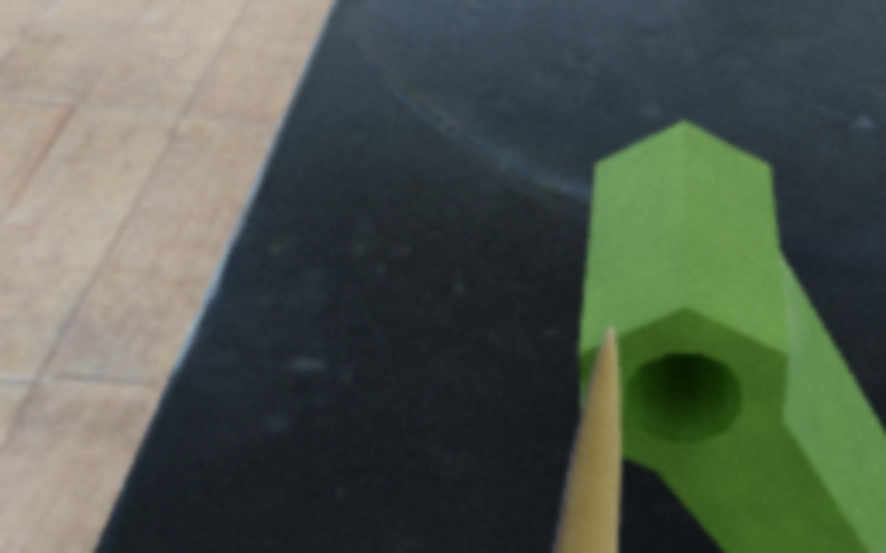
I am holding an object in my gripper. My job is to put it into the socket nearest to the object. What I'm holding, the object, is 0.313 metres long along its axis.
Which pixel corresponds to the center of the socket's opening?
(683, 399)

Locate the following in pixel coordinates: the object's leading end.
(610, 329)

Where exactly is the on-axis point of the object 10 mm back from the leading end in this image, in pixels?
(600, 427)

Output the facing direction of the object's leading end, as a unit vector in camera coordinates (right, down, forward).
[0.03, -0.65, 0.76]

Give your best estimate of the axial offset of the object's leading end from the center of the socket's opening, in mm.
1.4

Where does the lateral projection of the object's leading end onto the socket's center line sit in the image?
(683, 411)

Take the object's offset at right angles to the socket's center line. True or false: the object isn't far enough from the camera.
True

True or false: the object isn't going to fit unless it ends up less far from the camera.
False

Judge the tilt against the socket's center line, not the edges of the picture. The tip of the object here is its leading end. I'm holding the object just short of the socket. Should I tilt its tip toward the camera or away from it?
Away from the camera.
